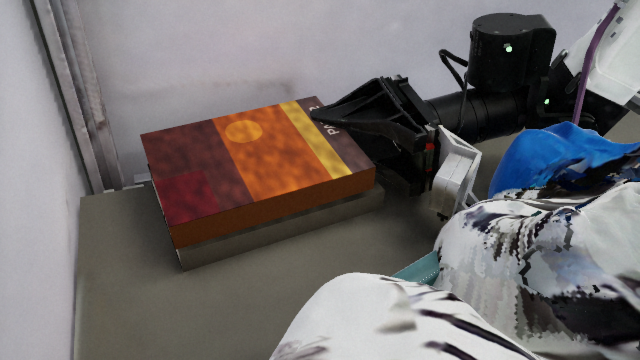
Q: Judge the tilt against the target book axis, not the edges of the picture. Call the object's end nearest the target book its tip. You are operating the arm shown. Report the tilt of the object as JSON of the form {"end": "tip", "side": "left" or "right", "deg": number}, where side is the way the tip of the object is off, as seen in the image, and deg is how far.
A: {"end": "tip", "side": "right", "deg": 2}
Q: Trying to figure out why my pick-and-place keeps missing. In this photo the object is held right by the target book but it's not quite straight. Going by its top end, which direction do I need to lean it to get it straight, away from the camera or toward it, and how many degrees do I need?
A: Away from the camera, 2°
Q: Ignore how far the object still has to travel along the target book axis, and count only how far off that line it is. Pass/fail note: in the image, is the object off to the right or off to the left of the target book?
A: Off to the left
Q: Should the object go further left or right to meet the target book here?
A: right
